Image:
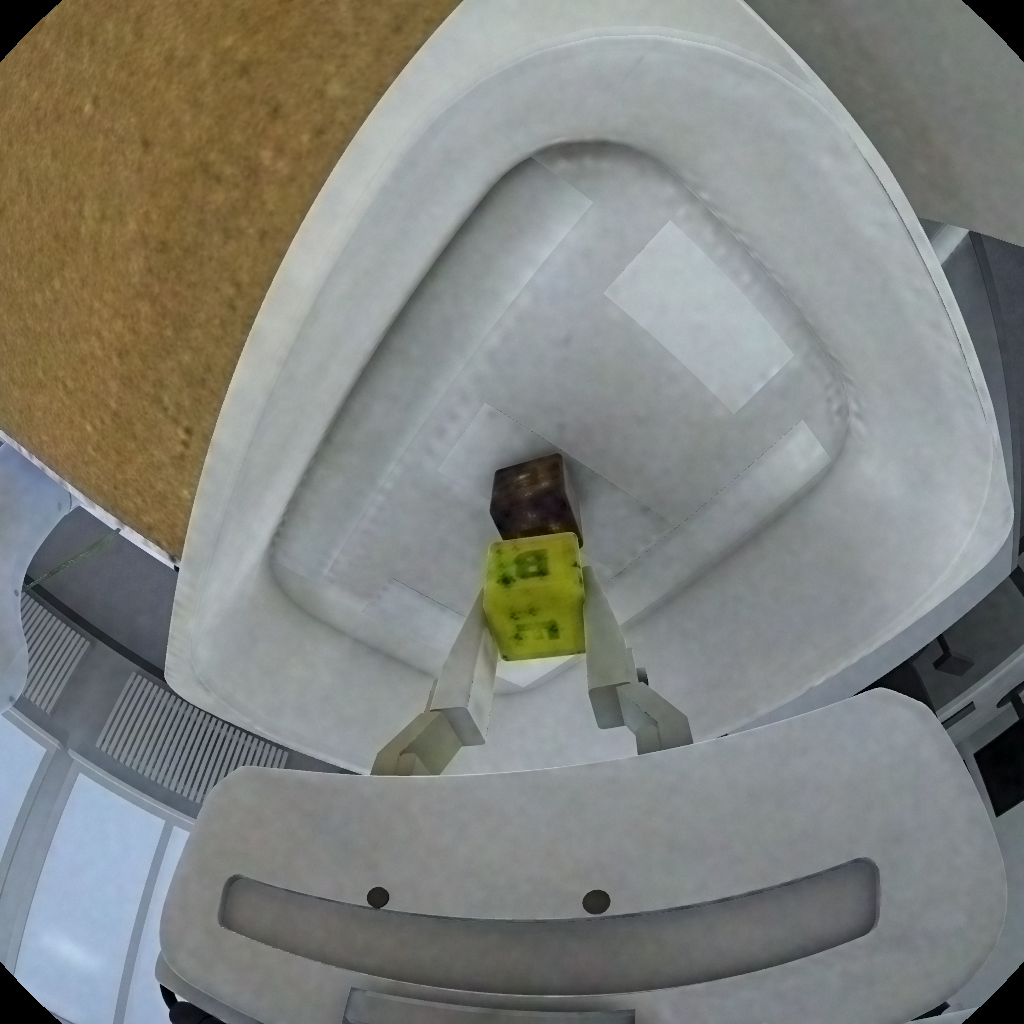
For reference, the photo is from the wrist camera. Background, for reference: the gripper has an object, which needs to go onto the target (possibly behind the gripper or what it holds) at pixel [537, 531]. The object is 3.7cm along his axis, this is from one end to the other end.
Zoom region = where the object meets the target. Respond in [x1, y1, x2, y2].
[400, 460, 620, 680]
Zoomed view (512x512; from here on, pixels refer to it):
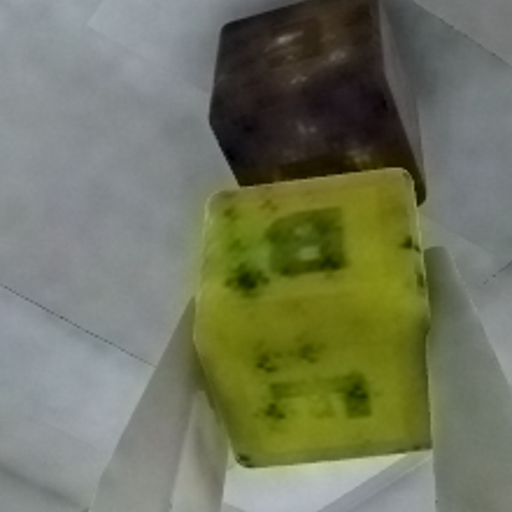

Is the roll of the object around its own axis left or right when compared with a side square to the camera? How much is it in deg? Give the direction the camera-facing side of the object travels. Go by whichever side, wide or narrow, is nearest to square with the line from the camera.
8 deg left

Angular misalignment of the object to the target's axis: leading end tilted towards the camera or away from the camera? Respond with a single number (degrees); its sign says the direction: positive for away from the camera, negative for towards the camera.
1

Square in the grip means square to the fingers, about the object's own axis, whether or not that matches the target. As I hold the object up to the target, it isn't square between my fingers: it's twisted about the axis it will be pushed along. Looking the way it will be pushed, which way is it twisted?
Clockwise

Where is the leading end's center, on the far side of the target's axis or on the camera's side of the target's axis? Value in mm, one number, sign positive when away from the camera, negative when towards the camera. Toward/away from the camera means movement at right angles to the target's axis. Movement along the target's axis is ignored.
0.2

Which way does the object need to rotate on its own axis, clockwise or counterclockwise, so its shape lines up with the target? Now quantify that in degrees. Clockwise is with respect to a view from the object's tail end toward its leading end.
9 deg counterclockwise

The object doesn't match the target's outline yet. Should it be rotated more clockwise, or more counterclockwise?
It should be rotated more counterclockwise.

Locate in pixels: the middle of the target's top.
(320, 167)

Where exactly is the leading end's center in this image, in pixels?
(321, 248)

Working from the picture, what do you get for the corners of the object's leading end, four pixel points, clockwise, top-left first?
(205, 186), (408, 160), (426, 302), (245, 324)

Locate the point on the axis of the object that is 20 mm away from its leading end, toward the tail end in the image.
(323, 327)

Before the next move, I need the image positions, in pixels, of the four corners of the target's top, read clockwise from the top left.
(206, 122), (380, 76), (427, 208), (267, 246)

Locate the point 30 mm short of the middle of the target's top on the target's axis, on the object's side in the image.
(320, 273)

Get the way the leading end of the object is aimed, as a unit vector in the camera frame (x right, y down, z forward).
[0.03, -0.59, 0.81]

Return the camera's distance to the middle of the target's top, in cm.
21.9 cm

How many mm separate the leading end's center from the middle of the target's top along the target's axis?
23.1 mm

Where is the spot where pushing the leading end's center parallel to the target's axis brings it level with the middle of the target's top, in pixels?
(321, 167)

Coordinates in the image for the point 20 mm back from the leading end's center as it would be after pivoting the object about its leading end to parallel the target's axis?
(321, 328)

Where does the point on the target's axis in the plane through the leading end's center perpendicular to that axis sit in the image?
(320, 247)
